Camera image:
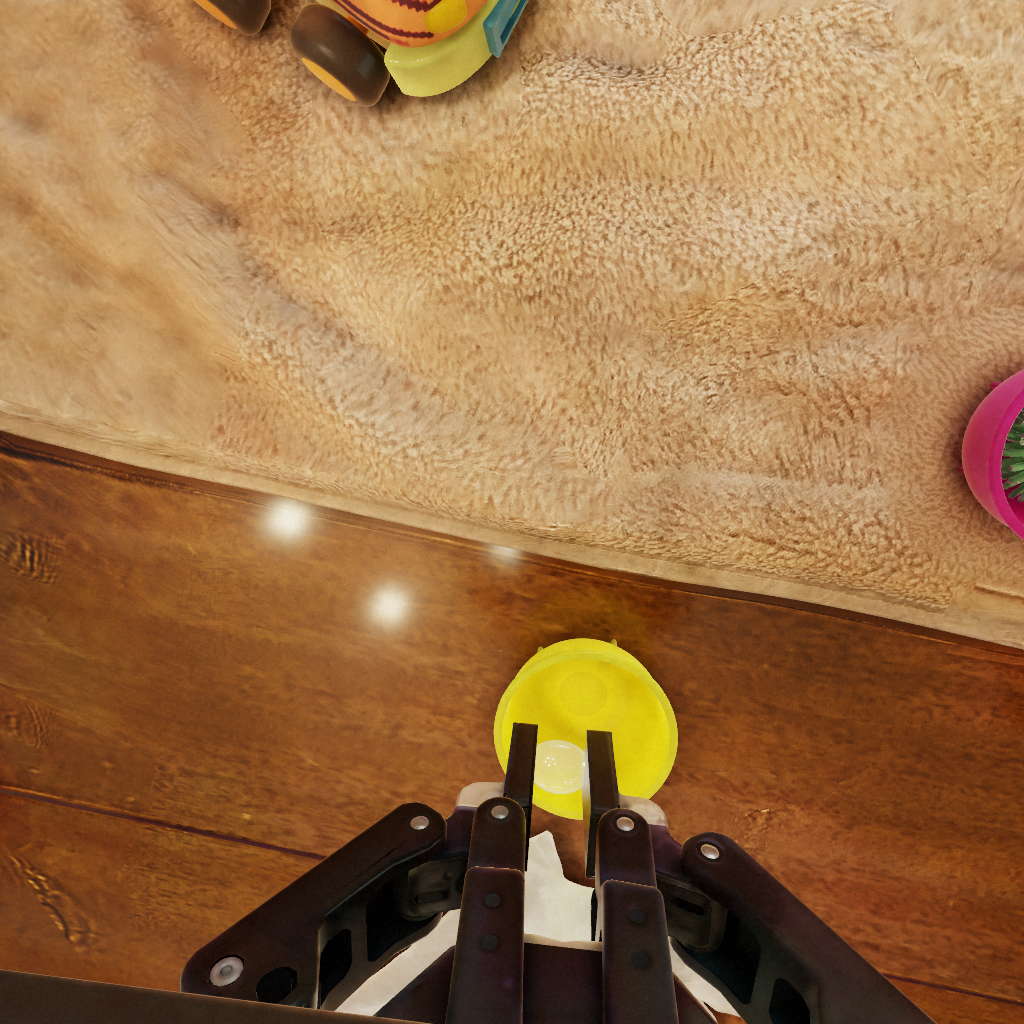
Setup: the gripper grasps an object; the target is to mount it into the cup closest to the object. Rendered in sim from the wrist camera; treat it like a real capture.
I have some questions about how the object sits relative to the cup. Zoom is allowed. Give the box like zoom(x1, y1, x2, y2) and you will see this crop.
zoom(320, 500, 720, 900)
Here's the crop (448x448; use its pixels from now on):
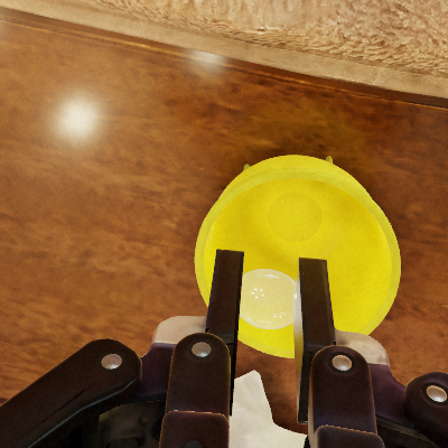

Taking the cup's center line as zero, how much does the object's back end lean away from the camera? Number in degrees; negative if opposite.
+14.1

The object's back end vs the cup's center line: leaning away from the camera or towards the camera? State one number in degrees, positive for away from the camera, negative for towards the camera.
+14.1

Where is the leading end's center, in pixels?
[267, 291]

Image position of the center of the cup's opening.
[296, 267]

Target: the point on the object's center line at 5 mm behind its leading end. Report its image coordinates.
[267, 305]

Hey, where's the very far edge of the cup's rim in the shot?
[295, 352]

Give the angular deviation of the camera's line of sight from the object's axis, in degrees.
45.3 deg

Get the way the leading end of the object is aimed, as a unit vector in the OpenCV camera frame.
[0.09, -0.41, 0.91]

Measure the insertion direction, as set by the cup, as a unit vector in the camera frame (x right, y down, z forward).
[0.10, -0.18, 0.98]

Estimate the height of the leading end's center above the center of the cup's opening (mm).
14 mm

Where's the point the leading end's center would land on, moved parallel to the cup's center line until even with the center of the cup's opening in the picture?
[268, 265]

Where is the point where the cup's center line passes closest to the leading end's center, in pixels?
[297, 293]
